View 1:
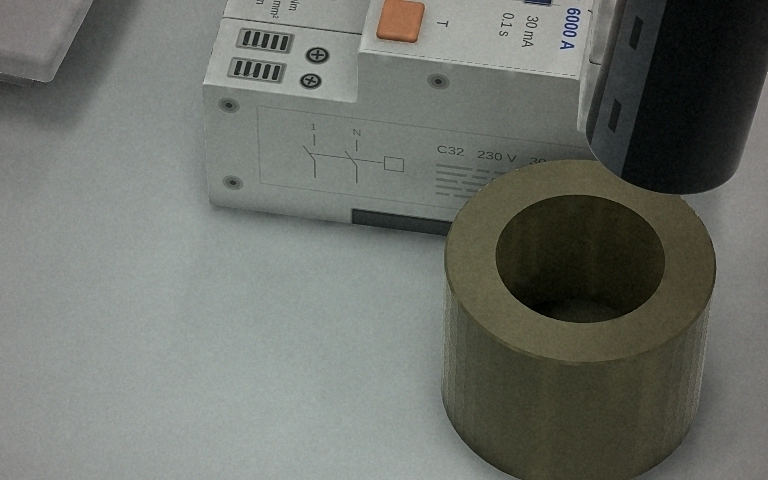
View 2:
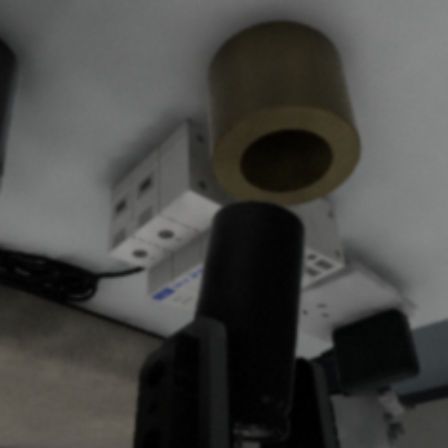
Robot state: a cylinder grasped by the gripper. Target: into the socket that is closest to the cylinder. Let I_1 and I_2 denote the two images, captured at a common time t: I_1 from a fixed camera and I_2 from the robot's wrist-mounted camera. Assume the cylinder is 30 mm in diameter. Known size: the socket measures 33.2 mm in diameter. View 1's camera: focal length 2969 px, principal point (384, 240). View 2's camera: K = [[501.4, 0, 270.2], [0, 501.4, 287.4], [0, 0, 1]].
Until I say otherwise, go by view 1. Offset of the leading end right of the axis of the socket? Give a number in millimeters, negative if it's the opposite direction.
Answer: 14
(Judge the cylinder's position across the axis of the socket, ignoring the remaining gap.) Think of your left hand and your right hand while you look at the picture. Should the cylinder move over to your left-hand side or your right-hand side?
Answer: It should move over to the left-hand side.
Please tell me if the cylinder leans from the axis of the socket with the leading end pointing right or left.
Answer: Left
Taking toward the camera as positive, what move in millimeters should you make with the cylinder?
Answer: 3 mm
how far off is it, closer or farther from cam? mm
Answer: farther, 3 mm
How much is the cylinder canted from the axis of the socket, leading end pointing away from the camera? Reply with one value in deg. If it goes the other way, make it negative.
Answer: -8.8
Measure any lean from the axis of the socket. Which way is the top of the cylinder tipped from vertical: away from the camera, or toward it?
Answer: away
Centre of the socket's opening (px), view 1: (580, 257)
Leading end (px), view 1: (662, 146)
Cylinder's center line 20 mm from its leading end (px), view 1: (684, 63)
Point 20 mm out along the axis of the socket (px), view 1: (585, 189)
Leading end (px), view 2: (259, 226)
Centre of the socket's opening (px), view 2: (286, 163)
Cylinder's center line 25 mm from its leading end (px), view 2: (249, 298)
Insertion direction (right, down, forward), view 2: [-0.10, -0.89, 0.44]
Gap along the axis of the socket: 30 mm
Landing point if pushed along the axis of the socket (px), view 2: (251, 152)
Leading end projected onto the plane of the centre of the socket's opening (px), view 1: (650, 251)
